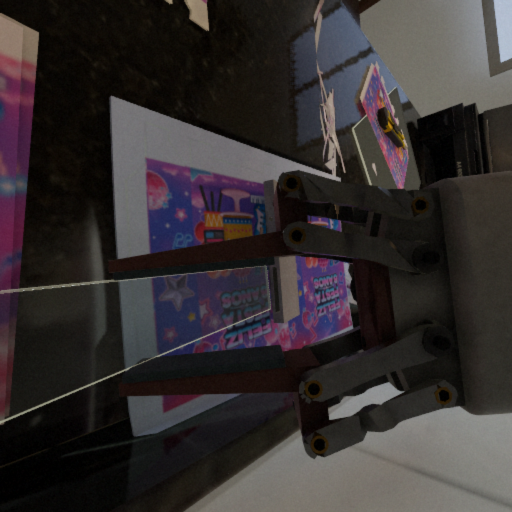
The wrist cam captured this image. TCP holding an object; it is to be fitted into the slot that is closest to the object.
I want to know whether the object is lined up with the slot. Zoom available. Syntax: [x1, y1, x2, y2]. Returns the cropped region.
[160, 210, 310, 360]
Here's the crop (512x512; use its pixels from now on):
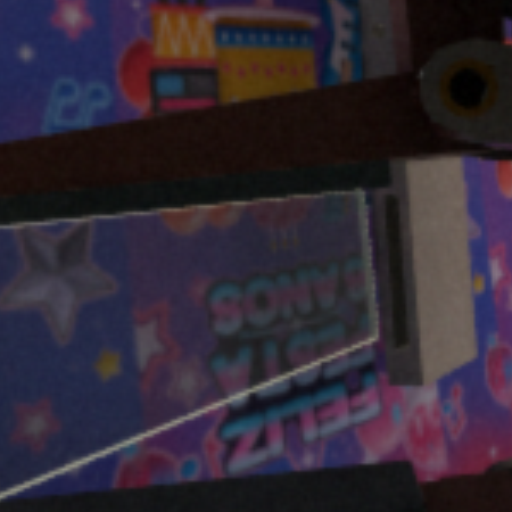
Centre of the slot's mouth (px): (396, 272)
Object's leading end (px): (368, 262)
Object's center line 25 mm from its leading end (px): (316, 275)
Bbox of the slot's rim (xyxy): [383, 195, 408, 348]
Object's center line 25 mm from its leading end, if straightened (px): (317, 274)
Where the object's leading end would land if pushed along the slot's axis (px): (379, 260)
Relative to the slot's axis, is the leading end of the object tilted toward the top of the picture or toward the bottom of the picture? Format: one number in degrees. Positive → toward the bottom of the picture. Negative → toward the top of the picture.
-1
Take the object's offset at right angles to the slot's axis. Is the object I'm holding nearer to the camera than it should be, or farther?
It's farther than it should be.
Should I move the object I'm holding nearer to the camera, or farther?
I should move it nearer.
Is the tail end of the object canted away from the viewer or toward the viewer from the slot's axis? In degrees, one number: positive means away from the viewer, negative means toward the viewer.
1
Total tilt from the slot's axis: 1 deg
